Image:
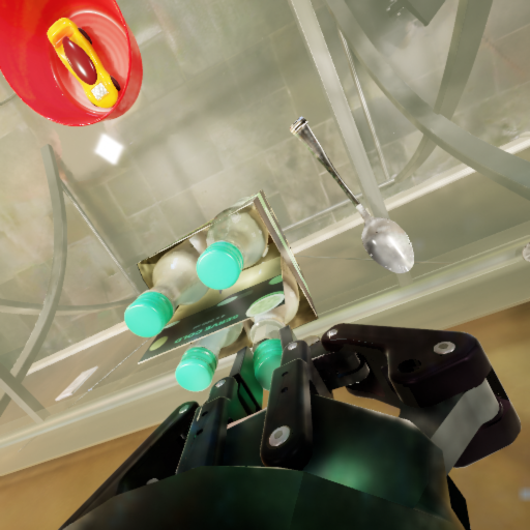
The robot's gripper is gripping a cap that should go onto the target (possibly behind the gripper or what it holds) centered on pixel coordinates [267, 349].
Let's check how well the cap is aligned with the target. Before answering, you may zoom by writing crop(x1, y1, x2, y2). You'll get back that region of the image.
crop(210, 300, 320, 410)
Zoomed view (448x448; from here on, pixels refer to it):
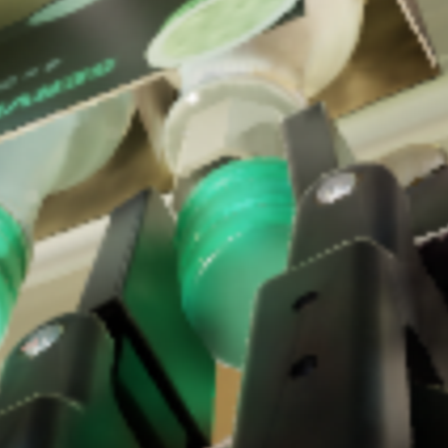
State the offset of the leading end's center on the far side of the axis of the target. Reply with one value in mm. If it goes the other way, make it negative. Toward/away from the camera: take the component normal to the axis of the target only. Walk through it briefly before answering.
Leading end at (258, 229), target at (234, 202)
Gap along the axis ≈ 5.1 mm
Pushed straight on, it lands at (259, 207)
Its miss has a component of 2.6 px further from the camera
Scale that way ≈ 5.33 px/mm
Offset = 2.6 / 5.33 = 0.5 mm
Answer: 0.5
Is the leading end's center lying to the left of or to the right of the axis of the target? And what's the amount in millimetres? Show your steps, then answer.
Leading end at (258, 229), target at (234, 202)
Gap along the axis ≈ 5.1 mm
Pushed straight on, it lands at (259, 207)
Its miss has a component of 25.3 px to the right
Scale that way ≈ 6.45 px/mm
Offset = 25.3 / 6.45 = 3.9 mm
Answer: Right, 3.9 mm
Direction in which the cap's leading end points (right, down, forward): [-0.09, -0.28, 0.96]
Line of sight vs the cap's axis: 36 degrees
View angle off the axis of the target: 38 degrees
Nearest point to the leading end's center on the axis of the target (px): (232, 224)
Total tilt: 10 degrees
